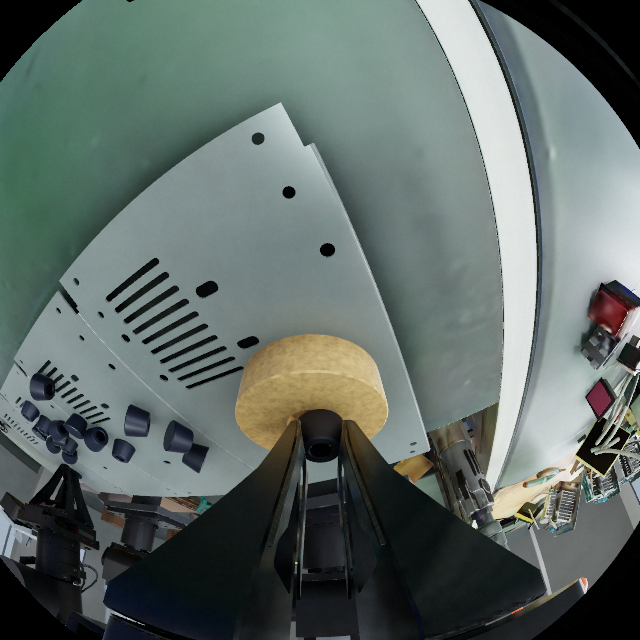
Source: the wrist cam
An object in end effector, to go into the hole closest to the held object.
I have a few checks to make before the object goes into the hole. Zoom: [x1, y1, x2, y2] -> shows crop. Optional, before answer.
[250, 360, 390, 500]
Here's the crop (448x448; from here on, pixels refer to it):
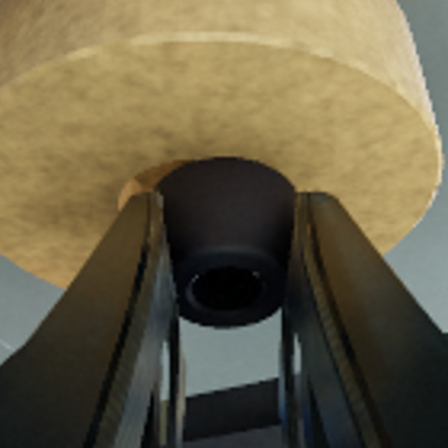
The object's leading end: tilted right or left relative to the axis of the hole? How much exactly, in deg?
right, 1 degree
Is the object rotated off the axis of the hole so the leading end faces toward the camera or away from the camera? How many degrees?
away, 13 degrees
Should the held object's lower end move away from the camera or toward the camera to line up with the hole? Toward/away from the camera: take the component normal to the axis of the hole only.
away
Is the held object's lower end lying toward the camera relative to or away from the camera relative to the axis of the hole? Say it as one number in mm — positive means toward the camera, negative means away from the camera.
3.0
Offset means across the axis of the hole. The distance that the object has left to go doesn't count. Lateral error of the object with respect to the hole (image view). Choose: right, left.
Right
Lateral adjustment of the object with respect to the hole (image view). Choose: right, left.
Left
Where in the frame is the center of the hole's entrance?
(198, 205)
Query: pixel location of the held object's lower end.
(223, 211)
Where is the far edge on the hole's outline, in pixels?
(201, 244)
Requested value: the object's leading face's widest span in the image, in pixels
156 px
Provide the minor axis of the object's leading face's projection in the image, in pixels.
108 px
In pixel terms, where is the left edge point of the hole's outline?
(118, 207)
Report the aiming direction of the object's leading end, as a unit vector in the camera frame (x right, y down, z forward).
[-0.03, -0.38, 0.92]
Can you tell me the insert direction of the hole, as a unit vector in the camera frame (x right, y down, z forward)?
[-0.05, -0.58, 0.82]
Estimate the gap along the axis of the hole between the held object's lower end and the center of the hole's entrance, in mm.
3.1 mm
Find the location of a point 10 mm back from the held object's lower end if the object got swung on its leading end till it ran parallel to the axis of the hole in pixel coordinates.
(227, 285)
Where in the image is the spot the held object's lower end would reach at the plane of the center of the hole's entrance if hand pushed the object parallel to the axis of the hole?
(222, 190)
